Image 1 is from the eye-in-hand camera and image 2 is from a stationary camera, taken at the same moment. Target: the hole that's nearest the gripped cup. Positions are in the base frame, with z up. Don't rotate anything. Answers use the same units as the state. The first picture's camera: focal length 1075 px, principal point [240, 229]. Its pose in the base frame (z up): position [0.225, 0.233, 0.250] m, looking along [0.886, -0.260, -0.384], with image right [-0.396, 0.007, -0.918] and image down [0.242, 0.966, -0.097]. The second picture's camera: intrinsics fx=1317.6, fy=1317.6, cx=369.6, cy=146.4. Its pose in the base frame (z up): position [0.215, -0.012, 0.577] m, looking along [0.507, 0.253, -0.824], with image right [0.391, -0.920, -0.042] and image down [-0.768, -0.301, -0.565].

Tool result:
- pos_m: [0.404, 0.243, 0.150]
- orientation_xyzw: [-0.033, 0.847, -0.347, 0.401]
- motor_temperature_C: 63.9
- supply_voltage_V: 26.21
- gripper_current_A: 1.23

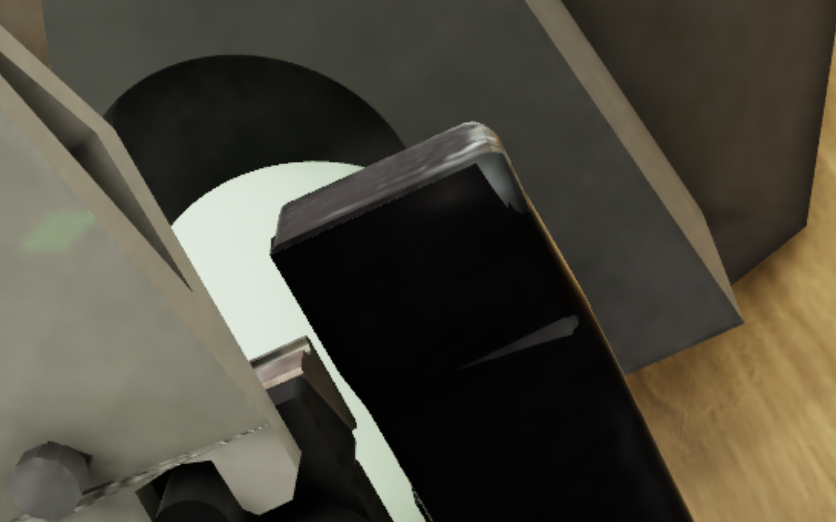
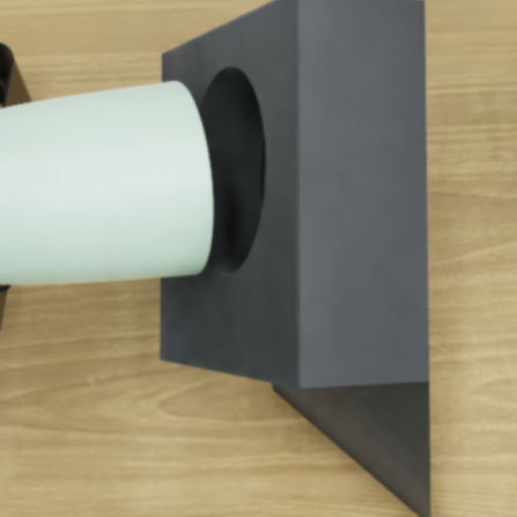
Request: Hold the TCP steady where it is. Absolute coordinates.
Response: [0.404, 0.243, 0.150]
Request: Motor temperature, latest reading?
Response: 63.9 C
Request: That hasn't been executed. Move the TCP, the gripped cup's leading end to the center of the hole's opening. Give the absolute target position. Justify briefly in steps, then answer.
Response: Now at [0.404, 0.243, 0.150]
Move by [0.000, -0.021, 0.016]
x: 0.404 + 0.000 = 0.404
y: 0.243 - 0.021 = 0.222
z: 0.150 + 0.016 = 0.166
So: [0.404, 0.222, 0.166]
